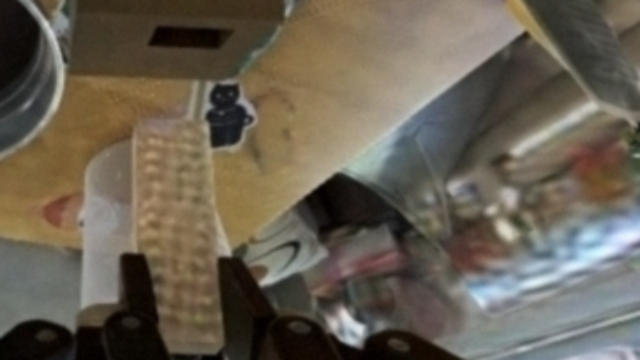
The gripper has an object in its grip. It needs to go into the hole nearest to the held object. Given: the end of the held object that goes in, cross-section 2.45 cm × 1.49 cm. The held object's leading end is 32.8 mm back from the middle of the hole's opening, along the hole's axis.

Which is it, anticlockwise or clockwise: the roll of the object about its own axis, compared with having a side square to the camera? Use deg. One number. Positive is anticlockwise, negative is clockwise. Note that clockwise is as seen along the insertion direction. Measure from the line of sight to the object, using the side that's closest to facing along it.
-9
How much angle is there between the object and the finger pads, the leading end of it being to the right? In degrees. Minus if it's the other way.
1
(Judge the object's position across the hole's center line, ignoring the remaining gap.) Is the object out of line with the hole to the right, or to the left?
left
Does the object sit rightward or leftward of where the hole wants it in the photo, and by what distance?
Leftward, 7.1 mm
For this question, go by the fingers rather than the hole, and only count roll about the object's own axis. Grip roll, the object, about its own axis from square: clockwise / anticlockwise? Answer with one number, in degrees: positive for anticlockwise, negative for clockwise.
1
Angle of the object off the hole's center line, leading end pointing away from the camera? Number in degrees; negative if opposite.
20
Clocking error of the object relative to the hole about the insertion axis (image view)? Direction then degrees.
CCW 5 deg
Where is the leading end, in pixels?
[169, 130]
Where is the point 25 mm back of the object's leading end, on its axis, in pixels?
[172, 194]
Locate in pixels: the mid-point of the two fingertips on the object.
[176, 284]
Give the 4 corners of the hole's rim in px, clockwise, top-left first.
[156, 25], [235, 29], [219, 49], [147, 46]
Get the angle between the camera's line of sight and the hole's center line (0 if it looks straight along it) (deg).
67
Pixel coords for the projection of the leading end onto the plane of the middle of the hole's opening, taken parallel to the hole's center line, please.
[169, 39]
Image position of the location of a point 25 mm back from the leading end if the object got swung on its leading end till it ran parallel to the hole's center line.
[169, 202]
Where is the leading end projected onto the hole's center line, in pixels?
[190, 129]
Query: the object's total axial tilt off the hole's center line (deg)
20
